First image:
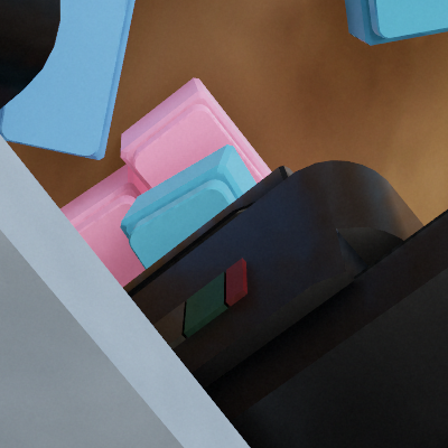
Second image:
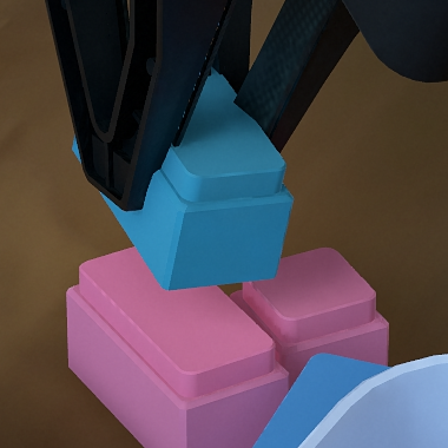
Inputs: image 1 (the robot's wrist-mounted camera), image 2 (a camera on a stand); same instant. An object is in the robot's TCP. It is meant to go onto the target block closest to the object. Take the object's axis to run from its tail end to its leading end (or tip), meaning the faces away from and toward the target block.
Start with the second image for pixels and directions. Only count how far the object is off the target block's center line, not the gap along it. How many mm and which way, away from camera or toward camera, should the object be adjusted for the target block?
6.6 mm toward the camera.
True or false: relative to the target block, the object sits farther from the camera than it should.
True
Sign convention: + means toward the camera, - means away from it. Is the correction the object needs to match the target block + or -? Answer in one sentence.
The correction is +.
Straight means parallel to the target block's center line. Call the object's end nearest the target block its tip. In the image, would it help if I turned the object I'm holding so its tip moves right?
Yes
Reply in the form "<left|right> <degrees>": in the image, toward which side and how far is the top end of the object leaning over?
right 10
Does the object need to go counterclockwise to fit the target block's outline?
Yes
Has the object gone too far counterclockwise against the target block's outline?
No
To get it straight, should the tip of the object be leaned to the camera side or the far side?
Lean it 2° to the camera side.
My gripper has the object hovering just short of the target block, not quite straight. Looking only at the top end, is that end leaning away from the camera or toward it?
Toward the camera.
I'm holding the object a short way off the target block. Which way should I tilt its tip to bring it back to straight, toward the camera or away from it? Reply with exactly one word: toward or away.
toward
